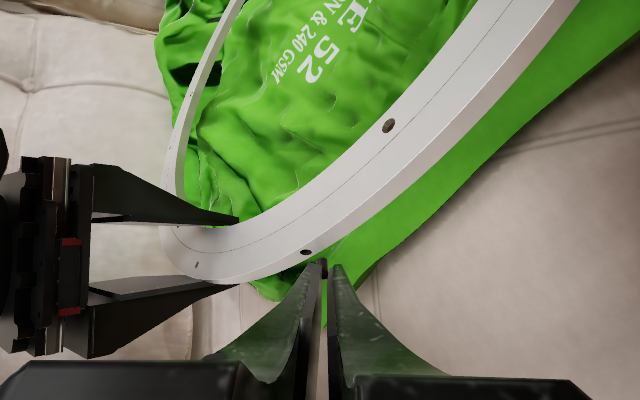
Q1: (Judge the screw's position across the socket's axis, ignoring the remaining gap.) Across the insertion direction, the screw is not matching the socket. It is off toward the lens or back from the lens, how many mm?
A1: Back from the lens, 3.2 mm.

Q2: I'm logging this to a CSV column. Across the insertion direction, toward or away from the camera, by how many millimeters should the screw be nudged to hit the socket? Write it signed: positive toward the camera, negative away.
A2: 3.2

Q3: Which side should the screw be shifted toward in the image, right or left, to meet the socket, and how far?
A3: Left, 6.0 mm

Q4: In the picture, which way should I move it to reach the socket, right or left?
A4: left
